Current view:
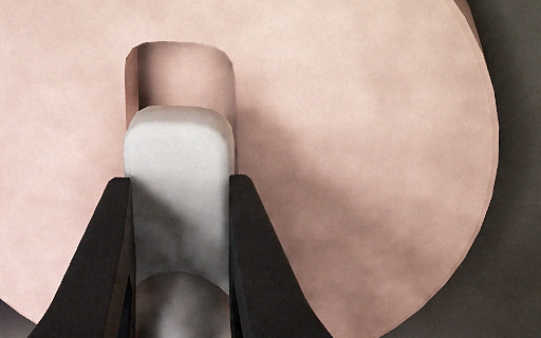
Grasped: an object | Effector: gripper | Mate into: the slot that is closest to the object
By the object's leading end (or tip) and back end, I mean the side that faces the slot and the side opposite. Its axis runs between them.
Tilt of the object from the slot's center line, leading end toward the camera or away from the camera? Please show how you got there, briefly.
Leading end at (186,222)
10 mm back along its center line: (176,257)
If it were straight, that would be at (176,259)
The difference has a component of 1.7 px toward the camera
At about 4.74 px/mm, that's 1.7 / 4.74 = 0.4 mm
Its back end leans asin(0.4 / 10) = 2° that way, so its leading end points away from the camera
So: Away

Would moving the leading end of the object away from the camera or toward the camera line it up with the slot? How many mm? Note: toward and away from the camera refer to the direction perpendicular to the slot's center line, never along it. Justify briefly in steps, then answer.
Leading end at (186,222), slot at (182,163)
Gap along the axis ≈ 13.9 mm
Pushed straight in, it lands at (197,176)
Its miss has a component of 9.1 px away from the camera
Scale that way ≈ 4.48 px/mm
Offset = 9.1 / 4.48 = 2.0 mm
So: Toward, 2.0 mm

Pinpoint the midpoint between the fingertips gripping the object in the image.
(180,197)

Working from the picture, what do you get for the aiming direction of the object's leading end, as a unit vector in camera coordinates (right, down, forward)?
[0.16, -0.50, 0.85]

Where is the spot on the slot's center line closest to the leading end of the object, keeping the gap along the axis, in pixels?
(169,208)

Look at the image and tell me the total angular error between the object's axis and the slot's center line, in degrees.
2°
